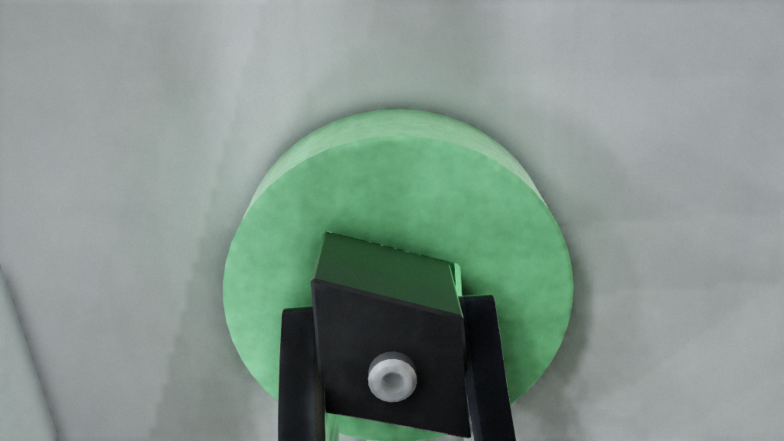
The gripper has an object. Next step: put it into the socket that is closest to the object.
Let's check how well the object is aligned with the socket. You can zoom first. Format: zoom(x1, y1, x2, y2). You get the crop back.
zoom(270, 150, 550, 430)
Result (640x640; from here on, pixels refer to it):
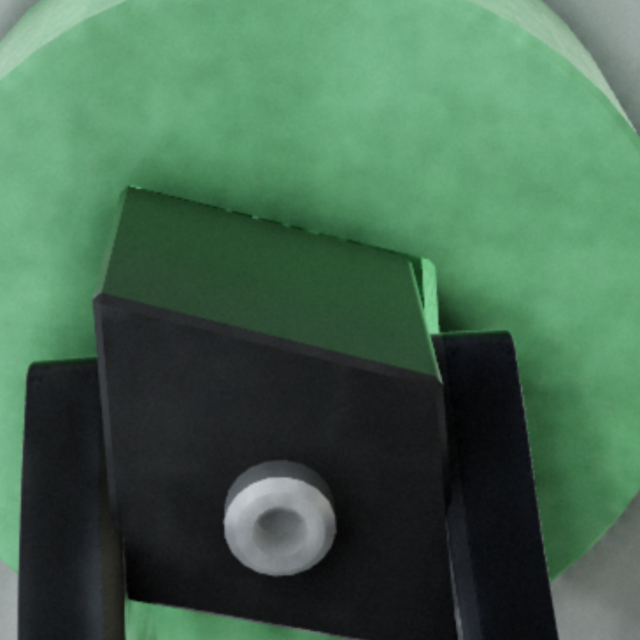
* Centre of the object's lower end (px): (280, 345)
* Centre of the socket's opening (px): (293, 355)
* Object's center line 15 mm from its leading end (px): (283, 424)
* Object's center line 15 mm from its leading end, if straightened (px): (283, 441)
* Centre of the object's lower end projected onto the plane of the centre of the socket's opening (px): (280, 330)
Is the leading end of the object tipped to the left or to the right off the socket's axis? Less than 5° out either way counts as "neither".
neither
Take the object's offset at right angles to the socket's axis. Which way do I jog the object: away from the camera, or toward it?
away
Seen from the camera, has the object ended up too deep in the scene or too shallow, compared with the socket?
Too shallow
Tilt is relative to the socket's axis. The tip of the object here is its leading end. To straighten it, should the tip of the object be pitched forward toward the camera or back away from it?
The tip should be pitched forward toward the camera.
